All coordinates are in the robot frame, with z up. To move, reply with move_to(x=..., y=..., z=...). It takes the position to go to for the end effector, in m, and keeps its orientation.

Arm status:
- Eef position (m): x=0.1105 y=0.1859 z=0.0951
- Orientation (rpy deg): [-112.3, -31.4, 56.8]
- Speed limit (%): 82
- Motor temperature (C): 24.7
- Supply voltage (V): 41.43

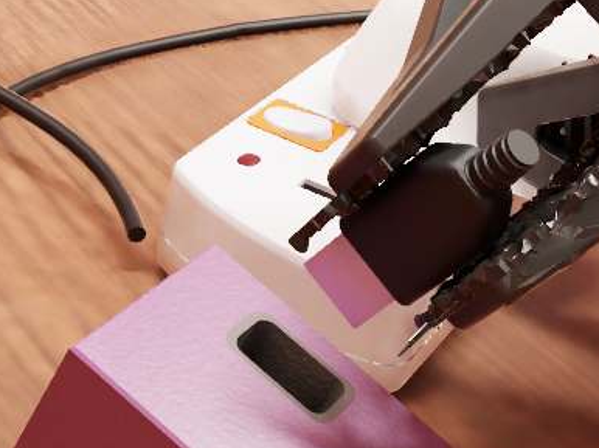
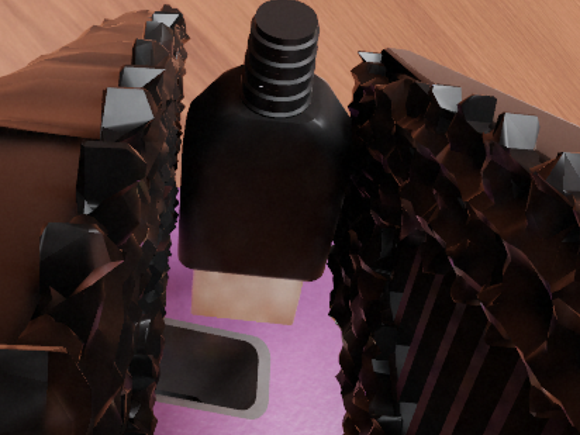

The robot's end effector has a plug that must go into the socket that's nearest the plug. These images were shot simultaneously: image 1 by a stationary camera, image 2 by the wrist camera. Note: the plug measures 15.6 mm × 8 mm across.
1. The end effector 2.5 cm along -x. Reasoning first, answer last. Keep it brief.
Now at x=0.1105 y=0.1859 z=0.0951
Move by x=-0.0250 y=0.0000 z=0.0000
x: 0.1105 - 0.0250 = 0.0855
y: 0.1859 + 0.0000 = 0.1859
z: 0.0951 + 0.0000 = 0.0951
Answer: move_to(x=0.0855, y=0.1859, z=0.0951)
